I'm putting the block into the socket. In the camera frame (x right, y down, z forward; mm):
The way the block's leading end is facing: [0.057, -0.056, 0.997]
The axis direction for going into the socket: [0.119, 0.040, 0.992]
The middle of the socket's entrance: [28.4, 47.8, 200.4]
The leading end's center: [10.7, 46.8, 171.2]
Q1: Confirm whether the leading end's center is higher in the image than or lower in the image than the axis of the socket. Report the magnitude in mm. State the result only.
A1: lower, 0.2 mm
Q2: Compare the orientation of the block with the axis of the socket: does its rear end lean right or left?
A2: right
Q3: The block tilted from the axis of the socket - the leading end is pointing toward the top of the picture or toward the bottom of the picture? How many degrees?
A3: up, 5°
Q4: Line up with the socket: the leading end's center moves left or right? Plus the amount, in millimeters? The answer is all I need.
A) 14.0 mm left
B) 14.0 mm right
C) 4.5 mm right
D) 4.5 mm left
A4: B
